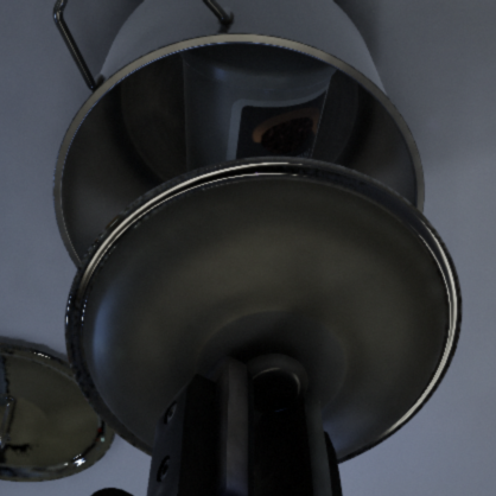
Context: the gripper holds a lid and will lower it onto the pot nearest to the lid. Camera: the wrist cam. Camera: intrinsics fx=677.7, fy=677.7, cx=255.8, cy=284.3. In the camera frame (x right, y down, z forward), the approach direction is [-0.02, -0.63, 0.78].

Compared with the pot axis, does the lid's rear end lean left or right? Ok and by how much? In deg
right, 3 deg
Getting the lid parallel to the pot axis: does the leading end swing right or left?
right
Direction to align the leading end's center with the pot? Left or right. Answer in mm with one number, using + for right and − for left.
-6
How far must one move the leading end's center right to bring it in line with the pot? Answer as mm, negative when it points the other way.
-6
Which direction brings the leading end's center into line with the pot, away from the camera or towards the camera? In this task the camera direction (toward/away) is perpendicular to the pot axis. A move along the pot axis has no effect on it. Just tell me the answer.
towards
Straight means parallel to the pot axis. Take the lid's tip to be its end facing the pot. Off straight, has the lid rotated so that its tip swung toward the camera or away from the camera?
Away from the camera
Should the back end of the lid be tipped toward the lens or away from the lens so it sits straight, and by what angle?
Away from the lens, 6°
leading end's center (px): [266, 341]
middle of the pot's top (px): [239, 218]
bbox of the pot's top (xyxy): [53, 33, 423, 349]
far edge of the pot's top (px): [244, 350]
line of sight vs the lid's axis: 38 deg
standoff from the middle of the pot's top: 27 mm
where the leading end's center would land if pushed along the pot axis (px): [263, 273]
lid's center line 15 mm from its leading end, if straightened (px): [268, 387]
